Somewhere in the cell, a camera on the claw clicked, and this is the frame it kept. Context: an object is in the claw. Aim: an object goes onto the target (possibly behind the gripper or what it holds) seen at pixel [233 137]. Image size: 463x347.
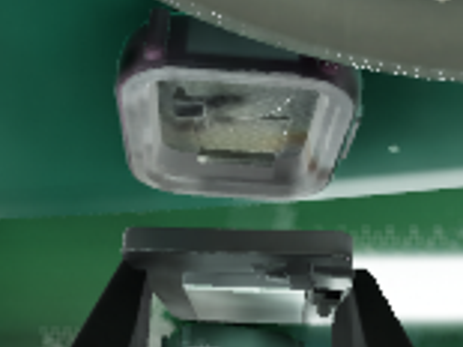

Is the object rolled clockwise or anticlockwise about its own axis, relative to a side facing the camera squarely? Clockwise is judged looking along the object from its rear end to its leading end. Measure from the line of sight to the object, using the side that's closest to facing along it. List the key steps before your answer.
Across its leading end, its midline runs from (152, 268) to (352, 273)
Square to the camera, that would run from (150, 265) to (351, 276)
So it's rolled about 7° anticlockwise
So: Anticlockwise
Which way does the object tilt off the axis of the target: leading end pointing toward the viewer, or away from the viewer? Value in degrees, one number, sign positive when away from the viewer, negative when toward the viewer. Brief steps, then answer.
Leading end at (250, 271)
10 mm back along its center line: (246, 339)
If it were straight, that would be at (247, 339)
The difference has a component of 0.2 px away from the viewer
At about 1.46 px/mm, that's 0.2 / 1.46 = 0.1 mm
Its rear end leans asin(0.1 / 10) = 1° that way, so its leading end points toward the viewer
So: -1
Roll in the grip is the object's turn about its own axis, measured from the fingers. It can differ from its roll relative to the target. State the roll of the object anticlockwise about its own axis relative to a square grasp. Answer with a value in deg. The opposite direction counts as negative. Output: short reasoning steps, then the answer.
Across its leading end, its midline runs from (152, 268) to (352, 273)
Square in the fingers, that would run from (149, 263) to (350, 278)
So it's rolled about 10° anticlockwise
So: 10
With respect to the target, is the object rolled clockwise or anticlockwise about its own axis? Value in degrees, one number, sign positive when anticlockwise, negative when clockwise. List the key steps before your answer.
Across its leading end, its midline runs from (152, 268) to (352, 273)
Matched to the target, that would run from (149, 263) to (350, 278)
So it's rolled about 10° anticlockwise
So: 10
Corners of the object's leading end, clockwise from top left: (119, 224), (354, 229), (350, 305), (176, 300)
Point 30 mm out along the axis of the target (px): (223, 325)
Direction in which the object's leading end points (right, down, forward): [0.05, -0.88, 0.48]
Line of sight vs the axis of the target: 64°
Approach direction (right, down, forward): [0.03, -0.87, 0.49]
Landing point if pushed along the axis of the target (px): (257, 132)
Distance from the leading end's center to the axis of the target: 4.2 mm
